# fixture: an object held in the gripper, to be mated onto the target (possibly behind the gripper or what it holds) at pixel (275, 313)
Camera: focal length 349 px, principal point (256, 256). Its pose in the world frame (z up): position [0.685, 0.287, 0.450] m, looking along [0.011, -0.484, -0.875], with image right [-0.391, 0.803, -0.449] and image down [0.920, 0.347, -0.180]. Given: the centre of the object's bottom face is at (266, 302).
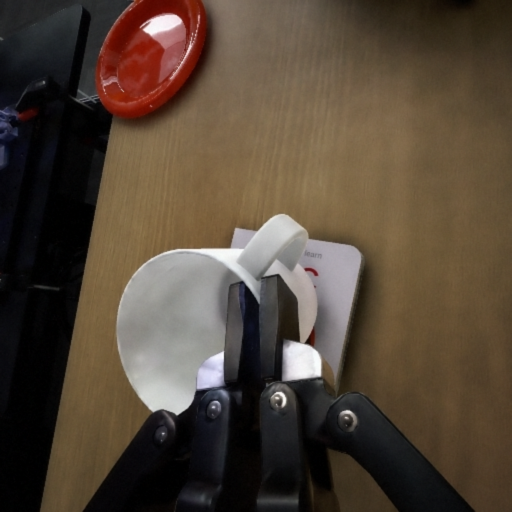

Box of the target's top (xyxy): [199, 227, 364, 422]
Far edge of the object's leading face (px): (220, 298)
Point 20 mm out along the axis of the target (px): (261, 311)
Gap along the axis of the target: 11.6 mm
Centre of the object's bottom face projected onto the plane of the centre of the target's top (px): (274, 303)
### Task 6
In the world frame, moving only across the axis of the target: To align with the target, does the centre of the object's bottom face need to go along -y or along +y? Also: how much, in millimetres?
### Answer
3.5 mm +y
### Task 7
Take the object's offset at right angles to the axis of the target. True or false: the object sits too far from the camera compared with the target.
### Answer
True
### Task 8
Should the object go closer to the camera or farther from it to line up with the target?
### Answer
Closer
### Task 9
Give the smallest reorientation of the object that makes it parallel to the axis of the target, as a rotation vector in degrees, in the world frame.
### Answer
[9, -12, 0]
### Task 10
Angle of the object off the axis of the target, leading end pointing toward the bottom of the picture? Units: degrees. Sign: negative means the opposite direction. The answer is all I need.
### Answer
-14
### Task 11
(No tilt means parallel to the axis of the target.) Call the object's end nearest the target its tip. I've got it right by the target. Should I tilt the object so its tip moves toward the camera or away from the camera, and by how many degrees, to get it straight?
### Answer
Tip toward the camera, 5°
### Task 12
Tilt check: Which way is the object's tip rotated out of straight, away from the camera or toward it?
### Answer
The tip is rotated 5° away from the camera.
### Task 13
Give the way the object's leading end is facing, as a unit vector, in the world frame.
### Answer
[-0.20, -0.16, -0.97]
